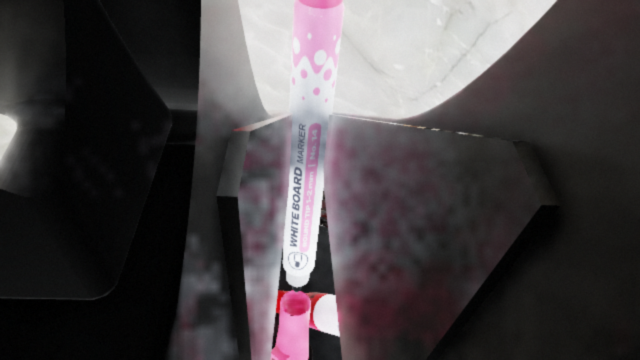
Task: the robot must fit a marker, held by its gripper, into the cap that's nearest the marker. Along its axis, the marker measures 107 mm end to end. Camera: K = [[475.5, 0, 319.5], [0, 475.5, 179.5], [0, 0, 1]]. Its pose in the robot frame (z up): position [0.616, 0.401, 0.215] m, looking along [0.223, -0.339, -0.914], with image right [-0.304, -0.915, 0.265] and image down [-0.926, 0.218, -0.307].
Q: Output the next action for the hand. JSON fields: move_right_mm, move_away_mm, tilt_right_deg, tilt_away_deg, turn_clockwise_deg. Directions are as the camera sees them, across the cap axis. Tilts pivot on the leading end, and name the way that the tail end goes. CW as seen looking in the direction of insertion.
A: {"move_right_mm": 0.1, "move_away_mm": -0.1, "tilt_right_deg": 0, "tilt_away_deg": 0, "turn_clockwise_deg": 0}
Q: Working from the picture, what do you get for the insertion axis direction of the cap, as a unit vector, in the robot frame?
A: [-0.50, 0.00, -0.87]
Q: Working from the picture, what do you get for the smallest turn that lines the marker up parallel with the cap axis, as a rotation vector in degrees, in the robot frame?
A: [0, 0, 0]
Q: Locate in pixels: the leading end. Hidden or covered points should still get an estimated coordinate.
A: (296, 291)
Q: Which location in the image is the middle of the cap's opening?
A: (295, 302)
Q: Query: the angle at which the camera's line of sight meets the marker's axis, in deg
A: 34 deg
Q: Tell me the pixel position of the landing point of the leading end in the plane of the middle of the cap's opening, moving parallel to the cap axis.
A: (295, 302)
